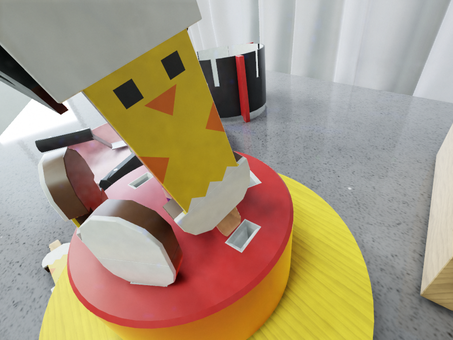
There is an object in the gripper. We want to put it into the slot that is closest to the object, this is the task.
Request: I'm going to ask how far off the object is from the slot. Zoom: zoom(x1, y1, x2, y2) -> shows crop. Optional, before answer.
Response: zoom(160, 160, 320, 320)
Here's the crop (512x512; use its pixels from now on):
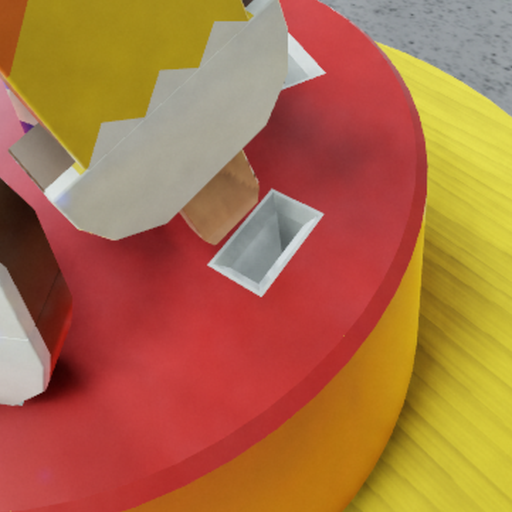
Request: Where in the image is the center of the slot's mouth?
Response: (267, 238)
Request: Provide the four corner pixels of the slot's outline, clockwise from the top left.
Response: (274, 197), (312, 216), (259, 285), (219, 262)
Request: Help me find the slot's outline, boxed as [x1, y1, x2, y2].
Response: [219, 197, 312, 285]
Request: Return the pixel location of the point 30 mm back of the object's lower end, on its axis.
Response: (145, 70)
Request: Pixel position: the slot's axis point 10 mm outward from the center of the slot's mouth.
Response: (259, 184)
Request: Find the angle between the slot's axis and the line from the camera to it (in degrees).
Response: 38 deg
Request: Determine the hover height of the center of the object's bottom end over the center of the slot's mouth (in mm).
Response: 5.4 mm
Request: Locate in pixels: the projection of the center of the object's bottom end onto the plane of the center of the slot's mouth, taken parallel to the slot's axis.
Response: (238, 248)
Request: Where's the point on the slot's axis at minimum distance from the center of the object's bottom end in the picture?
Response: (263, 210)
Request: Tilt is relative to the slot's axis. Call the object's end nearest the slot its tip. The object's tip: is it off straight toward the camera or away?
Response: Away, by 12°.
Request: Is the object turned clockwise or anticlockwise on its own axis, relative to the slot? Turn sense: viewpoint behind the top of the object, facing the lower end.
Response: Clockwise
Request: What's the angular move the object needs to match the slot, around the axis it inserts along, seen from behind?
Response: 12 degrees counterclockwise
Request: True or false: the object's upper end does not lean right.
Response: true
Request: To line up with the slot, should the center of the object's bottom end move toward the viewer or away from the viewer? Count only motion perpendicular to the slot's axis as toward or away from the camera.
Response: Away
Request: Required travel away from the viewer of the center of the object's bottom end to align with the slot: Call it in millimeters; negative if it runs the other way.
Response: 0.8
